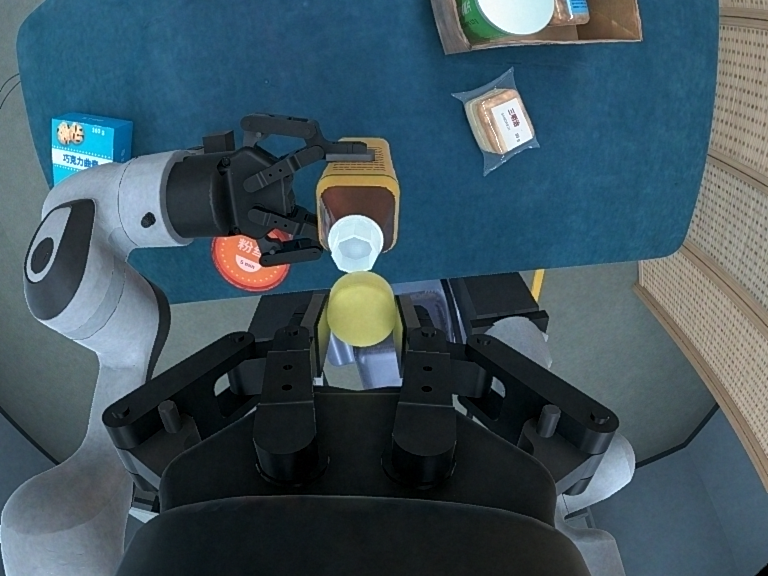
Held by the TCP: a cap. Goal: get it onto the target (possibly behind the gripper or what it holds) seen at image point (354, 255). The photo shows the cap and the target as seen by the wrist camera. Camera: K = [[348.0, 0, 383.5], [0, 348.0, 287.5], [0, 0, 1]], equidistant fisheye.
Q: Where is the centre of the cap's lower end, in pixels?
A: [361, 301]

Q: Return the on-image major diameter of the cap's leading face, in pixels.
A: 65 px

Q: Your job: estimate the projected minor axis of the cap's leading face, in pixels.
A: 59 px

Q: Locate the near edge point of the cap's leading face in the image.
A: [363, 270]

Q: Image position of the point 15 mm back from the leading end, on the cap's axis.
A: [361, 315]

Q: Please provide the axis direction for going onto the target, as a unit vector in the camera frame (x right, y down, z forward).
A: [-0.03, -0.58, 0.82]

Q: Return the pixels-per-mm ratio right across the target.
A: 1.8

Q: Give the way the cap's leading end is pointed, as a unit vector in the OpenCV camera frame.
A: [-0.06, -0.36, 0.93]

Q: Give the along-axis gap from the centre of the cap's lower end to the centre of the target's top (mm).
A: 36 mm

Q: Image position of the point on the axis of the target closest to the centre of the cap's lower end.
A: [351, 293]

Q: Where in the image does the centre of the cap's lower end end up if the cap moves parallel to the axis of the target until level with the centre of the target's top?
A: [363, 262]

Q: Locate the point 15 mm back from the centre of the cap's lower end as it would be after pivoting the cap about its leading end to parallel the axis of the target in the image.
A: [360, 322]

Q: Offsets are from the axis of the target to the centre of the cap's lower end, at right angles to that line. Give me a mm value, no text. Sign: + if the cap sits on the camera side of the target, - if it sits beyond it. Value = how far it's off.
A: -5

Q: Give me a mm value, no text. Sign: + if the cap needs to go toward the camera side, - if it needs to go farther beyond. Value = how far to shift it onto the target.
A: 5

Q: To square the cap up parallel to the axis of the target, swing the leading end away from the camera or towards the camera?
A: Towards

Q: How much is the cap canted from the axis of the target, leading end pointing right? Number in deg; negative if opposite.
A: 0
